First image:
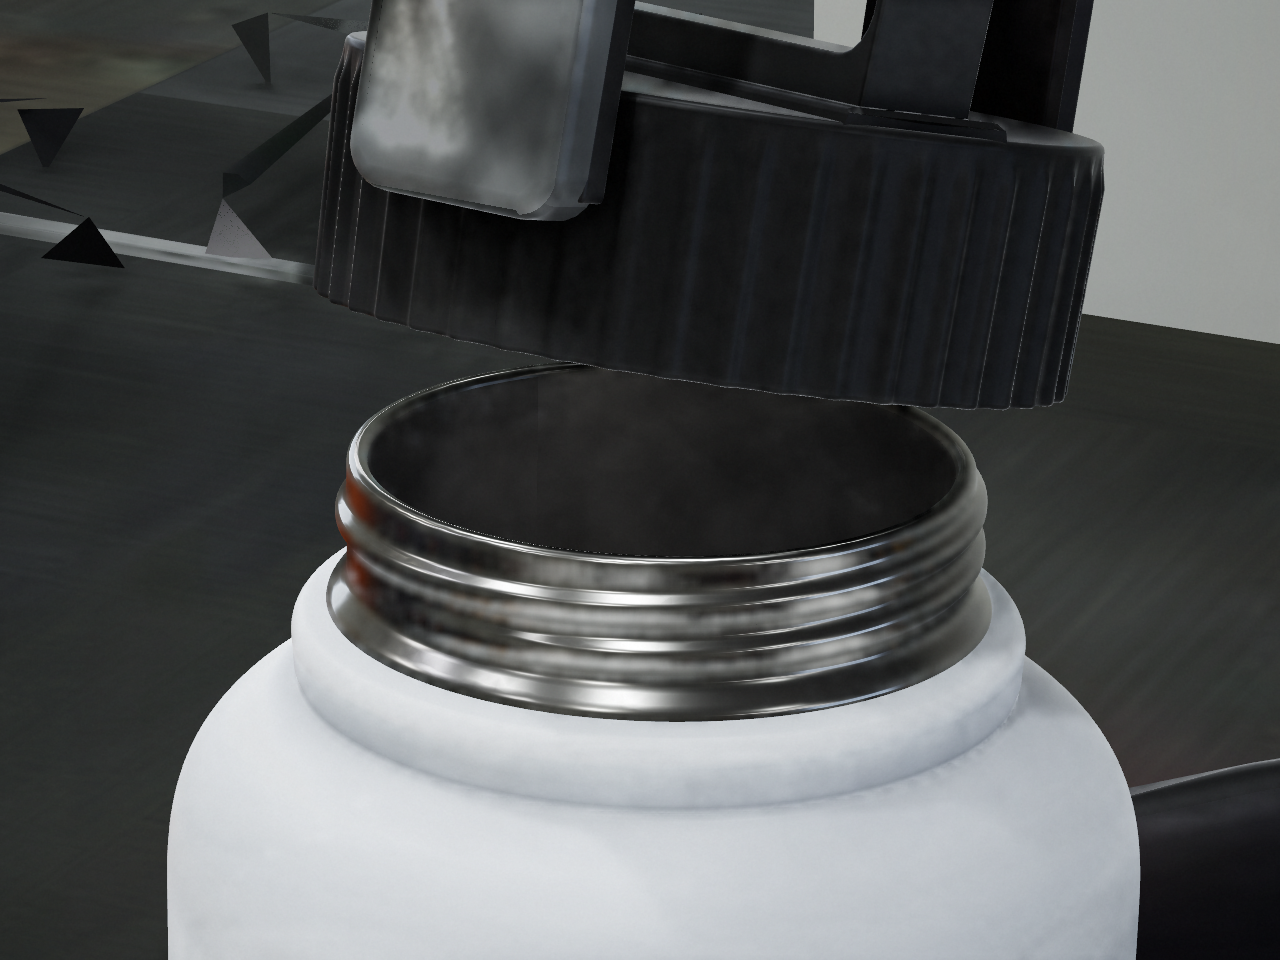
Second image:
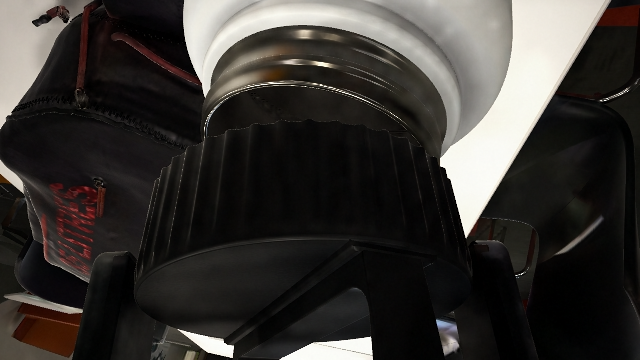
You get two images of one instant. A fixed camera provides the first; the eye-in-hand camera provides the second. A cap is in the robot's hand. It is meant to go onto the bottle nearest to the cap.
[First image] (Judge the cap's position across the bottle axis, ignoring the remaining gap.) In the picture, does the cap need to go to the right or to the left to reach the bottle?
It needs to go to the left.
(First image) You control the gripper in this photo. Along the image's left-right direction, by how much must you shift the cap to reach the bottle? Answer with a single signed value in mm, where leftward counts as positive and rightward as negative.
+2.2 mm
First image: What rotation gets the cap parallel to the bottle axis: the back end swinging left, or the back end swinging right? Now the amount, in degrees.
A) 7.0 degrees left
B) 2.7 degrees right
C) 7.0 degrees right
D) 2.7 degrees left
A
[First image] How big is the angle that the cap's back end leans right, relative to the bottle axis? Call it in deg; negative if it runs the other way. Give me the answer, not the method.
7.0
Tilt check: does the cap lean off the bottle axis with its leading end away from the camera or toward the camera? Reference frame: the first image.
Toward
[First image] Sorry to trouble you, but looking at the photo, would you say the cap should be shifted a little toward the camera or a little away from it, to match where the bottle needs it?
away
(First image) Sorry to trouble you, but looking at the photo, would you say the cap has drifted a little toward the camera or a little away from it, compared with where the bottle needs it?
toward
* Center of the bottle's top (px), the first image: (661, 451)
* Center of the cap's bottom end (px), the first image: (689, 342)
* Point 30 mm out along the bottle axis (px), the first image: (670, 132)
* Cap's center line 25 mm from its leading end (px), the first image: (730, 67)
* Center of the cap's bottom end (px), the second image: (304, 209)
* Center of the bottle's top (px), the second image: (314, 165)
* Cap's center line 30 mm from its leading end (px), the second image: (307, 340)
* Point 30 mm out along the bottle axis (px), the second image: (284, 282)
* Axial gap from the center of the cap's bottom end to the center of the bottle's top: 1.09 cm
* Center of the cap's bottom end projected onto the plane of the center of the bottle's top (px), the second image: (313, 171)
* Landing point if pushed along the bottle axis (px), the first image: (686, 457)
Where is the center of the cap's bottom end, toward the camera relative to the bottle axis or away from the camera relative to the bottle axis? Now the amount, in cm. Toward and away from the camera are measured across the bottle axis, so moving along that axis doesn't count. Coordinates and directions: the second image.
Away, 0.27 cm
